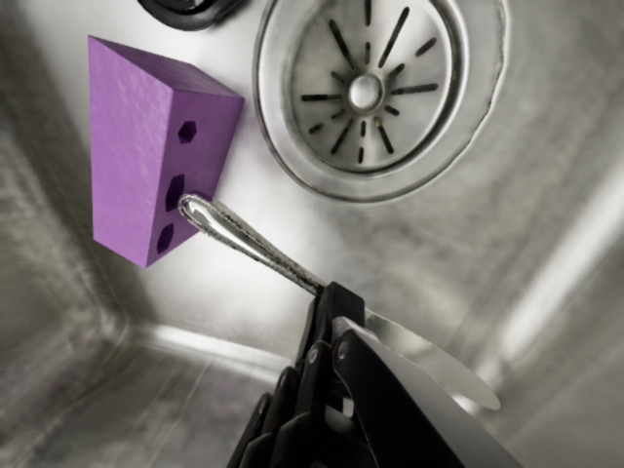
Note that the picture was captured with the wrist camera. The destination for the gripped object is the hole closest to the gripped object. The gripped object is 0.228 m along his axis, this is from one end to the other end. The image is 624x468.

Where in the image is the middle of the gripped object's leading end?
[181, 197]

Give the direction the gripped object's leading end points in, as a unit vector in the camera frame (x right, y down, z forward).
[-0.82, -0.56, -0.11]

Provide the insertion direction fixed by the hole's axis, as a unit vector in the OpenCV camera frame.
[-0.85, -0.53, -0.06]

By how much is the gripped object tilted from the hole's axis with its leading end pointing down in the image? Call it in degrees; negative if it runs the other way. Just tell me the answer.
-2

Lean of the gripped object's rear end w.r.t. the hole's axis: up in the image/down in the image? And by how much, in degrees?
Down, 2°

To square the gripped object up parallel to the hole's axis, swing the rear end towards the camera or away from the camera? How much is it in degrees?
Towards, 3°

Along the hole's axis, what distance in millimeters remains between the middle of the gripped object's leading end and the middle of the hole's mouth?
3.4 mm

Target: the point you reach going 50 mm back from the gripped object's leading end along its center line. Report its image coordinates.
[262, 251]
